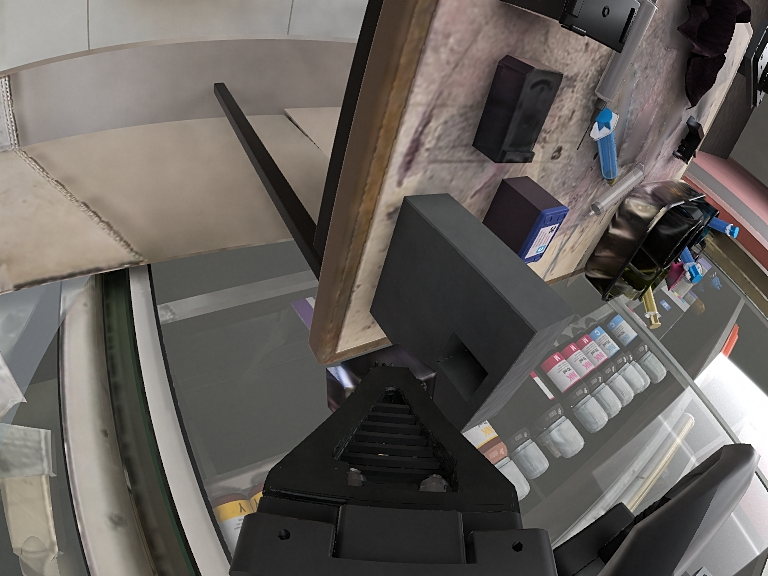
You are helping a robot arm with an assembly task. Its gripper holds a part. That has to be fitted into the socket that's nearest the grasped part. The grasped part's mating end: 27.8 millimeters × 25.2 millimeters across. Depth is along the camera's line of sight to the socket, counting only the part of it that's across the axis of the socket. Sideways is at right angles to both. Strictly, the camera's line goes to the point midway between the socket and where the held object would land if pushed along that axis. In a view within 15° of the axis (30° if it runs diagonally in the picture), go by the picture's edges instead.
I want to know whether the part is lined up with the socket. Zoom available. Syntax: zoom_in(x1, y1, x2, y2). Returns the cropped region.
zoom_in(330, 280, 510, 460)
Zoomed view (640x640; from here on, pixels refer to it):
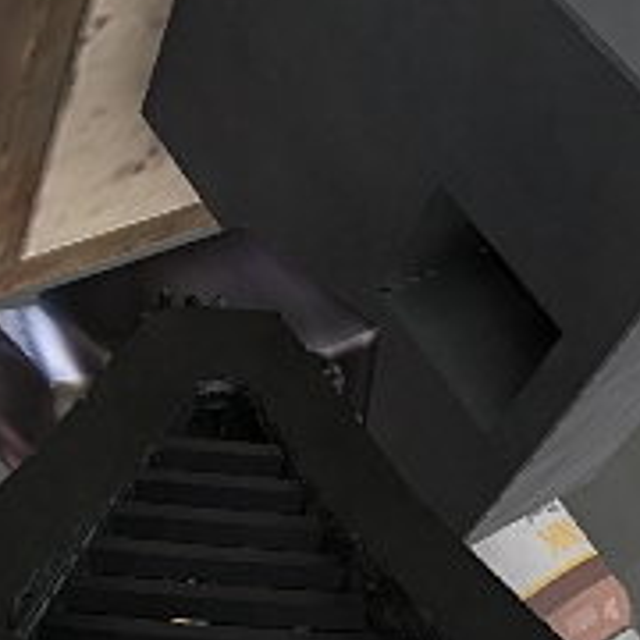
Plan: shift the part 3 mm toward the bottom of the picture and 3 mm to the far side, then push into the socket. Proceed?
Not yet. Twist the part 21° clockwise, as seen from its back end. Then make that move, and push it straight in.
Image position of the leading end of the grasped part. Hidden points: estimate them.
(300, 351)
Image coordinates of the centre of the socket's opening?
(464, 311)
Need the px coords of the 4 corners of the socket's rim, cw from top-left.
(438, 180), (563, 333), (487, 437), (378, 292)
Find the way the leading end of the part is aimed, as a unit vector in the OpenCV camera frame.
[0.82, -0.19, 0.54]
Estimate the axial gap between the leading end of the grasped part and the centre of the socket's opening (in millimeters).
30 mm
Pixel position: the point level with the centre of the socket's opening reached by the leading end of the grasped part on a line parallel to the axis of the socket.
(469, 283)
